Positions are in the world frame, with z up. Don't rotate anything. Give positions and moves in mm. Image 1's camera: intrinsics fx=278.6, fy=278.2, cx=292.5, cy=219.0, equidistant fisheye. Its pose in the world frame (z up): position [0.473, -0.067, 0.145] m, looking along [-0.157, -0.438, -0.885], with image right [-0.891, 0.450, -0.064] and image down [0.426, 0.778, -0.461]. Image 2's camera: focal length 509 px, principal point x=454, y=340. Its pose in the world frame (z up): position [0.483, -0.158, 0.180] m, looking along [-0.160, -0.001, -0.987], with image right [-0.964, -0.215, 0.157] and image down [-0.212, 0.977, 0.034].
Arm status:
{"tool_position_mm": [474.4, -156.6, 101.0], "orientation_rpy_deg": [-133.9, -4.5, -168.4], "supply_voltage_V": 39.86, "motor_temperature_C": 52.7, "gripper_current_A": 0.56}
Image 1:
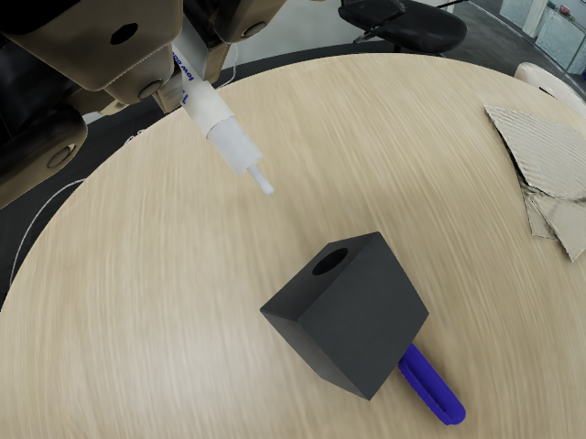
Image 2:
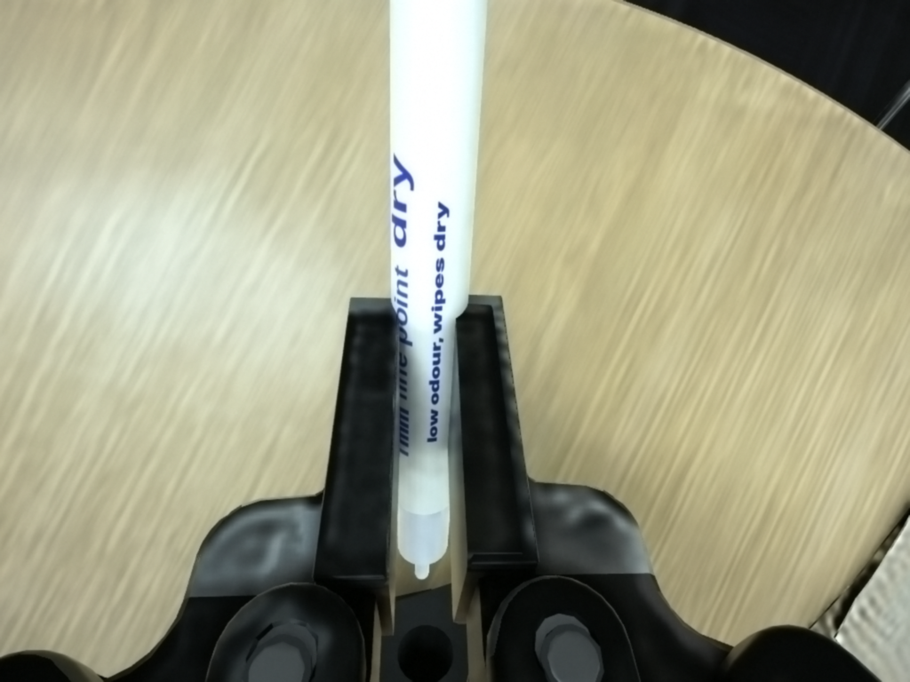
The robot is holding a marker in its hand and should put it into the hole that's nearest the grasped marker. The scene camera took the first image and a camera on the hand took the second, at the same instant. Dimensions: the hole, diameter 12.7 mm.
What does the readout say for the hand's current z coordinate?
101.0 mm
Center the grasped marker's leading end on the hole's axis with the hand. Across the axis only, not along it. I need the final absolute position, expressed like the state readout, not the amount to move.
[472.7, -155.6, 103.4]
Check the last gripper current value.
0.56 A
